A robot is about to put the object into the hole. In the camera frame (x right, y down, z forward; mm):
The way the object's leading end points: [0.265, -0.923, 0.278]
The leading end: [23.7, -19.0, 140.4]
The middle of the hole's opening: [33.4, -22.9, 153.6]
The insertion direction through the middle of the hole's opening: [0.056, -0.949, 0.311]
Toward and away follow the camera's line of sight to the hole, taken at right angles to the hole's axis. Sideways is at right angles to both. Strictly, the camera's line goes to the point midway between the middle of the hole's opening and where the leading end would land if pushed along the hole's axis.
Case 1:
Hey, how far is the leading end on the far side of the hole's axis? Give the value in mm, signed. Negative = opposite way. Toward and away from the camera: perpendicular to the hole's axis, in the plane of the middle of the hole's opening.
-12.8

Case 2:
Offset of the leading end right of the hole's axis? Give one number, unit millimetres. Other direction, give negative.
-7.1

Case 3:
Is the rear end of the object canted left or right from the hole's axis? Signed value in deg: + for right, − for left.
-12
